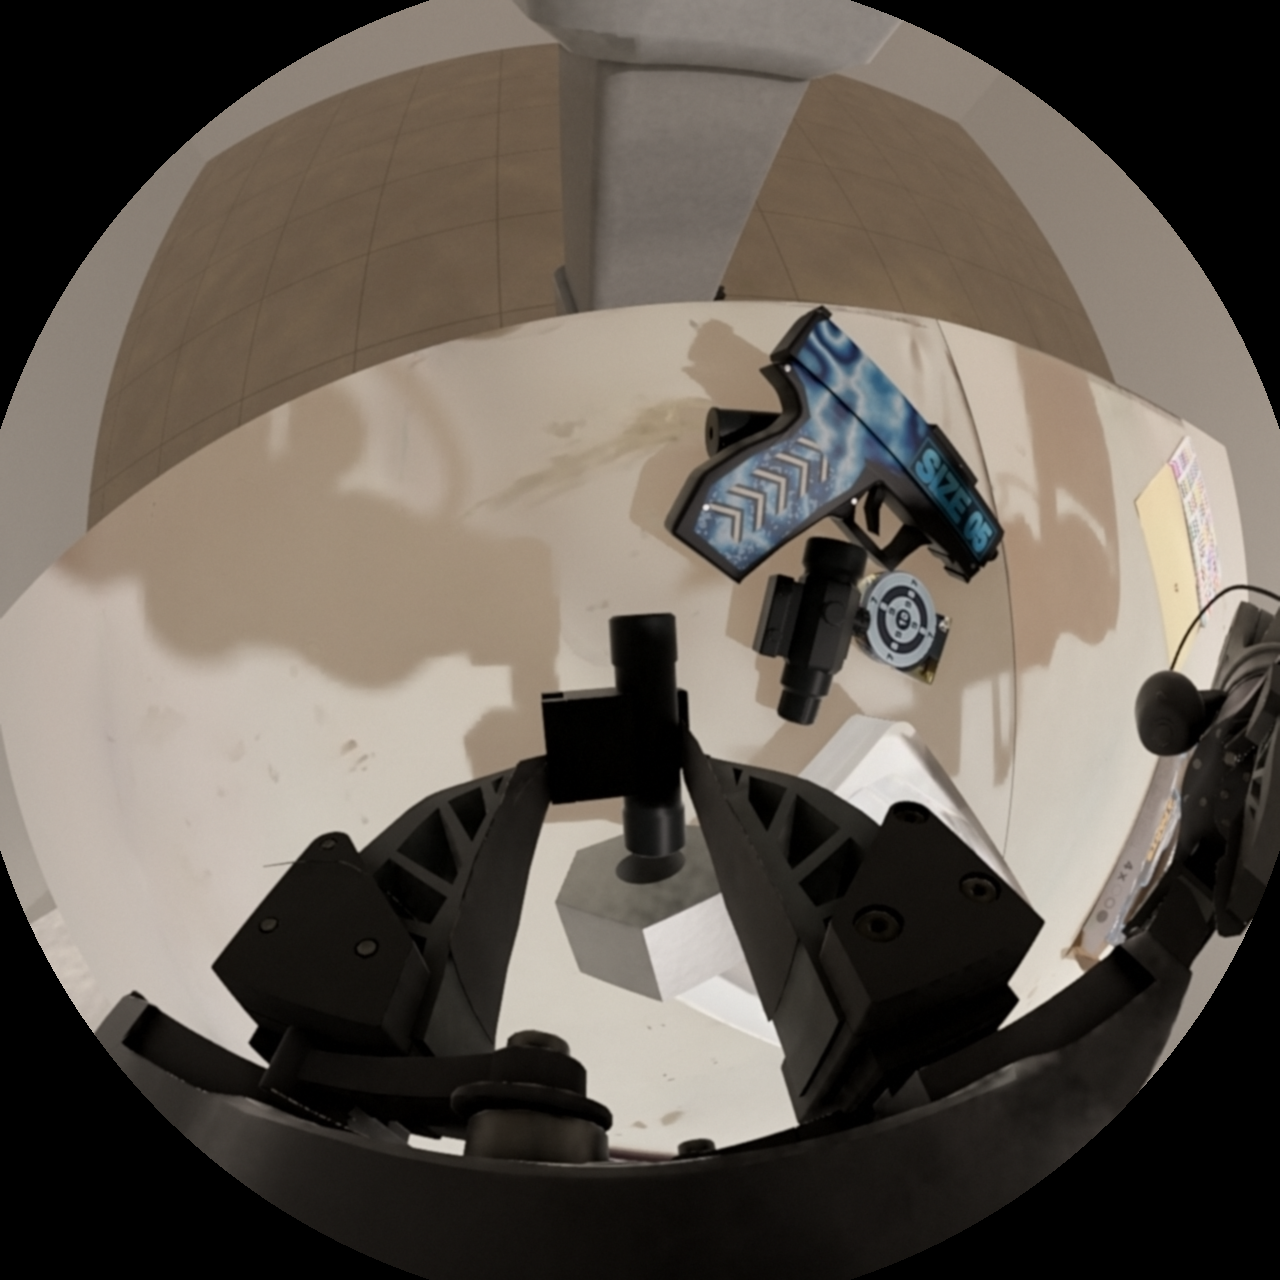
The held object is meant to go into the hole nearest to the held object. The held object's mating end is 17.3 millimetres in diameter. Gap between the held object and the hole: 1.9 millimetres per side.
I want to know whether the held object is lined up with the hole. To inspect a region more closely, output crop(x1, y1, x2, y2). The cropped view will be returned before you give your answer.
crop(430, 570, 810, 950)
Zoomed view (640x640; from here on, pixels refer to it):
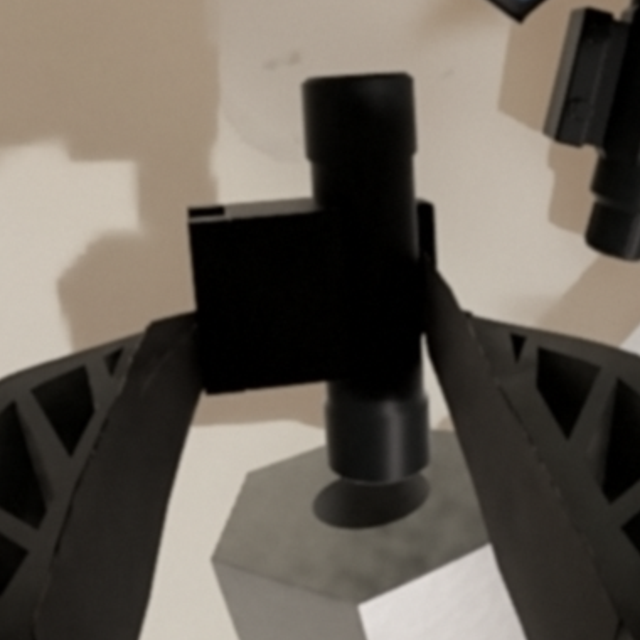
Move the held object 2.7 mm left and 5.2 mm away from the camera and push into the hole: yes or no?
No. Swing the held object's rear end 8° left, pivoting on its leading end. Then make that move, and slide it straight in.
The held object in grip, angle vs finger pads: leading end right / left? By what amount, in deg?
1° right
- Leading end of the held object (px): (379, 463)
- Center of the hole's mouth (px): (371, 496)
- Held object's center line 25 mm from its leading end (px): (371, 323)
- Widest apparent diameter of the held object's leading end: 105 px
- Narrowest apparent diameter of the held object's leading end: 47 px
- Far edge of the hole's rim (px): (365, 469)
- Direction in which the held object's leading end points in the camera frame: [0.06, 1.00, 0.04]
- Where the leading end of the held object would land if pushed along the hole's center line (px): (389, 507)
